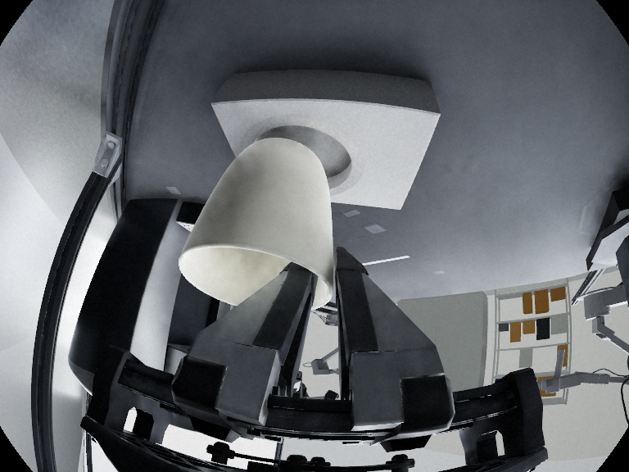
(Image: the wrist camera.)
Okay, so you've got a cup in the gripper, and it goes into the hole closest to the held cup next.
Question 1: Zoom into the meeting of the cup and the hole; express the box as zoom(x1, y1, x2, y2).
zoom(160, 80, 430, 350)
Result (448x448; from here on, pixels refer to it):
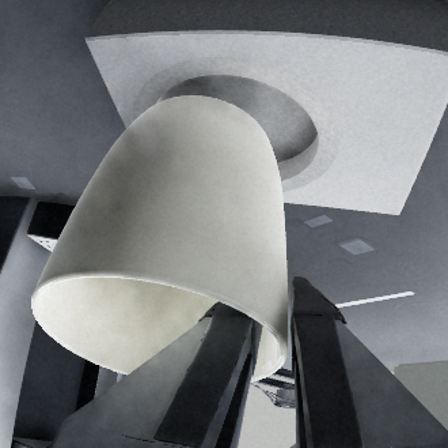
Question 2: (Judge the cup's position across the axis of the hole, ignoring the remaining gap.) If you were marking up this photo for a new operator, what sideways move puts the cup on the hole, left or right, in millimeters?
Right, 11.7 mm
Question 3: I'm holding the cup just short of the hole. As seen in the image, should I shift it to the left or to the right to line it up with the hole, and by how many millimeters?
To the right, 11.7 mm
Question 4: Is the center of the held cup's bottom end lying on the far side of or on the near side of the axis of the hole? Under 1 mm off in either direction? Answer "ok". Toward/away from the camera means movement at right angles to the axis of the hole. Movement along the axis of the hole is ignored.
Far side
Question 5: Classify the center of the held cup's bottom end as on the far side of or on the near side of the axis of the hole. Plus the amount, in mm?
Far side, 6.4 mm
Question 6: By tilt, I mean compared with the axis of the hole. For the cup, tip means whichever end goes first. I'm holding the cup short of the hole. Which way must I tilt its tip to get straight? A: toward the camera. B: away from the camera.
A
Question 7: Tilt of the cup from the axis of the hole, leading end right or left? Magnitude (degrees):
Left, 1°
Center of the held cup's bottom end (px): (201, 152)
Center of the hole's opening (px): (233, 137)
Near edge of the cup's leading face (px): (213, 95)
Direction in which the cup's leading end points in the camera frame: [0.08, -0.82, 0.57]
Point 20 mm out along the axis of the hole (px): (224, 176)
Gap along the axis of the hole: 6.7 mm
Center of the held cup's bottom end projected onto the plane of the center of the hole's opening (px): (204, 140)
